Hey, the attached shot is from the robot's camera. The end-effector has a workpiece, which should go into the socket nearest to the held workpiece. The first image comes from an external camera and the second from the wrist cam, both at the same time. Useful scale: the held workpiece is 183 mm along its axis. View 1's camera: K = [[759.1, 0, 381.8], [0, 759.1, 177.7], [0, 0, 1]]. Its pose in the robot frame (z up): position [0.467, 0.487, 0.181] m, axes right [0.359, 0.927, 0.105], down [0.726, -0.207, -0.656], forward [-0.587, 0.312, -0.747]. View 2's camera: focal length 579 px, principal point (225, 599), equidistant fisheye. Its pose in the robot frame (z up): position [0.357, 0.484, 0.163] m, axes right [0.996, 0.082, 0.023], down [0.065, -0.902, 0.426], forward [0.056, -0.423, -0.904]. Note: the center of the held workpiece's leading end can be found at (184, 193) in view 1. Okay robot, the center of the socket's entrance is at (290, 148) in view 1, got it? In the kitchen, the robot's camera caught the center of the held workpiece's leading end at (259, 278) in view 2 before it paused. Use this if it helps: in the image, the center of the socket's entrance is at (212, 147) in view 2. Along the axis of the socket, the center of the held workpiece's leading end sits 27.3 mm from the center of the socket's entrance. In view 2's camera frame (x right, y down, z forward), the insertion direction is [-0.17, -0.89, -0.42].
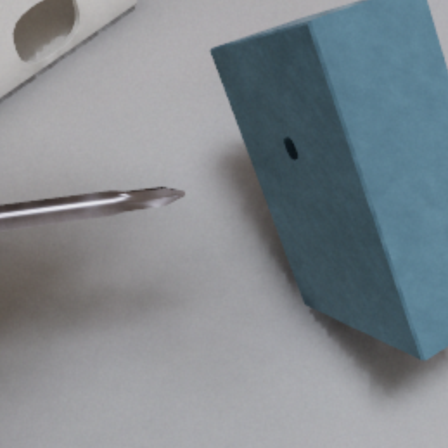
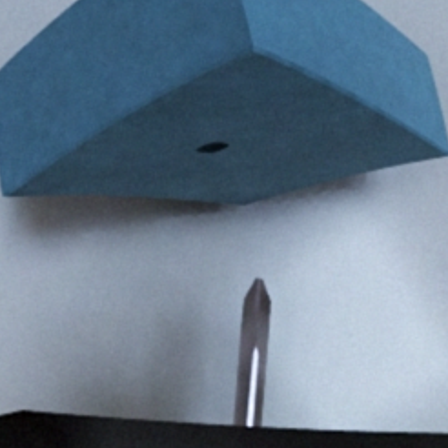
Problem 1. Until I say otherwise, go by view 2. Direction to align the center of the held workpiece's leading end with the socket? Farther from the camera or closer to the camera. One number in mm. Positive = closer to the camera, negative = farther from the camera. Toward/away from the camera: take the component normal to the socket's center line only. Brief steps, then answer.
View 2: leading end at (259, 278), socket at (212, 147)
View 1: leading end at (184, 193), socket at (290, 148)
Let g be the gap along the axis, d the offset away from view 2's camera, and s the offset to the right in view 2
s ≈ 3.7 mm
In view 2 it looks 24.4 mm out along the axis: 0.94 g + 0.33 d - 0.01 s = 24.4
In view 1 it looks -0.2 mm across the axis (down is positive): 0.68 d + 0.73 s = -0.2
Solving: g = 27.5 mm, d = -4.3 mm
Answer: -4.3
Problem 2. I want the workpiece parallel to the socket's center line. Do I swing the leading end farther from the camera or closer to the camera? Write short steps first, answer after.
If it were straight, the workpiece would be seen about 84° from end-on
It's seen about 77° from end-on
Its rear end leans 84 - 77 = 7° closer to the camera, so its leading end points farther from the camera
Answer: Closer
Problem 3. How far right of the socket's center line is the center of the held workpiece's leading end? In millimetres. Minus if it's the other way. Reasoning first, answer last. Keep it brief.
Leading end at (259, 278), socket at (212, 147)
Gap along the axis ≈ 27.3 mm
Pushed straight in, it lands at (231, 137)
Its miss has a component of 21.1 px right
Scale that way ≈ 5.68 px/mm
Offset = 21.1 / 5.68 = 3.7 mm
Answer: 3.7
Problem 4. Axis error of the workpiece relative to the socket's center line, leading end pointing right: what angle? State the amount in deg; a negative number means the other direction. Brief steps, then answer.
Leading end at (259, 278)
20 mm back along its center line: (250, 388)
If it were straight, that would be at (278, 387)
The difference has a component of 27.3 px left
At about 5.71 px/mm, that's 27.3 / 5.71 = 4.8 mm
Its rear end leans asin(4.8 / 20) = 14° that way, so its leading end points right
Answer: 14
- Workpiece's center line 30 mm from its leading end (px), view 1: (23, 215)
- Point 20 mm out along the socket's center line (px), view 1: (210, 182)
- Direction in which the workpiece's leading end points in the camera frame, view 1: [0.91, -0.13, 0.40]
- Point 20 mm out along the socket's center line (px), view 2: (231, 246)
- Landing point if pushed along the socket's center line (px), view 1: (299, 144)
